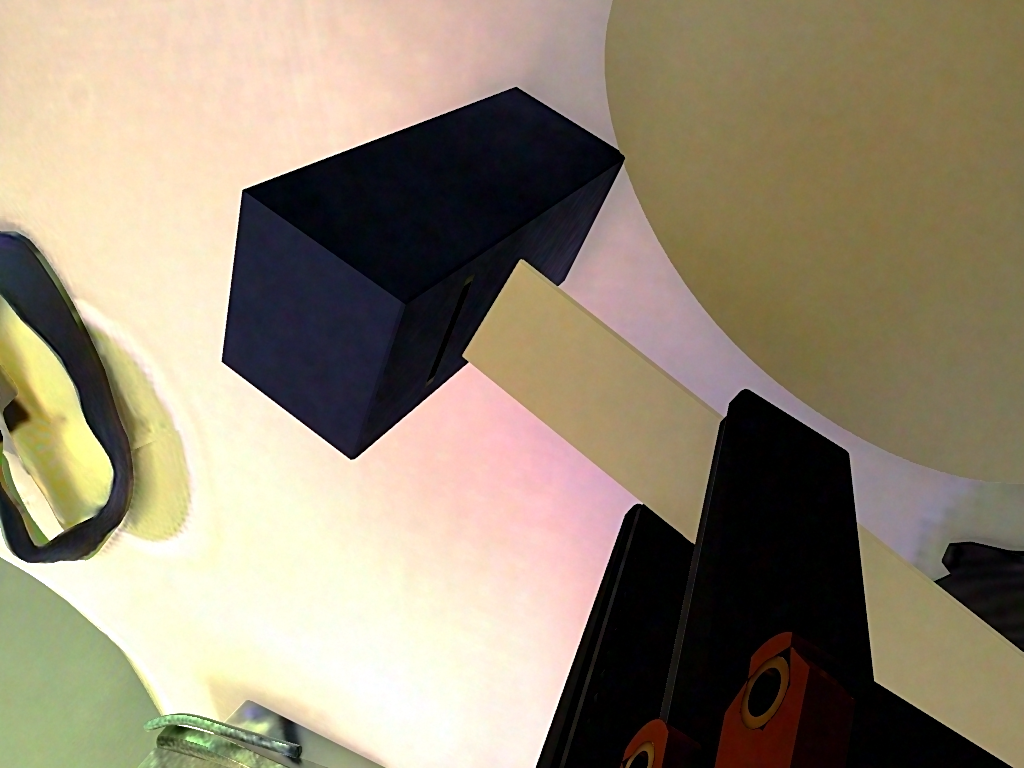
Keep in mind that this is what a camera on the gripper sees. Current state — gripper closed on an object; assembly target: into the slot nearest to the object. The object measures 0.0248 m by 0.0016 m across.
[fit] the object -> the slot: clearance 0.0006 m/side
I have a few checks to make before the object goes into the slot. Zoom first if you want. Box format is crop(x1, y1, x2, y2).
crop(400, 110, 790, 500)
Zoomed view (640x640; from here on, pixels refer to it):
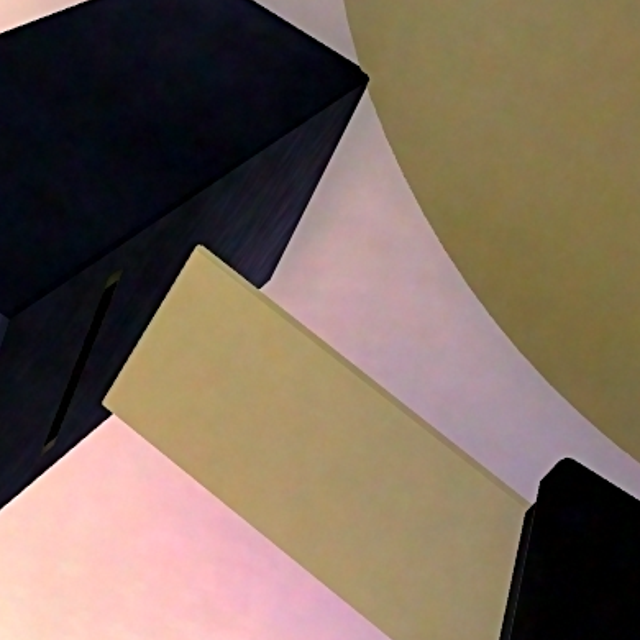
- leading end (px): (148, 327)
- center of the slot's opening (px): (79, 367)
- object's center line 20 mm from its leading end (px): (283, 435)
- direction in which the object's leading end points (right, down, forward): [-0.77, -0.63, 0.11]
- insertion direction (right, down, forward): [-0.81, -0.57, 0.17]
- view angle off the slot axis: 74 deg
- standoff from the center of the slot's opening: 5.3 mm
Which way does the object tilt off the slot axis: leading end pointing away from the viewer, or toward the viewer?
toward
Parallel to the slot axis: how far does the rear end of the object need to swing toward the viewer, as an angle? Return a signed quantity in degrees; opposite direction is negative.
3
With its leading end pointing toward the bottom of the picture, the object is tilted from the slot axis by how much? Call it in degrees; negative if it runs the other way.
-4
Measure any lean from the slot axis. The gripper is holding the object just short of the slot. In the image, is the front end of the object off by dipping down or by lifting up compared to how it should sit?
up
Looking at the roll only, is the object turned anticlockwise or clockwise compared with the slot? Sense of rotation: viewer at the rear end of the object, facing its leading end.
clockwise
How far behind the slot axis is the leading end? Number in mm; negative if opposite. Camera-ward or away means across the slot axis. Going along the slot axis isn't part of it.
-4.2
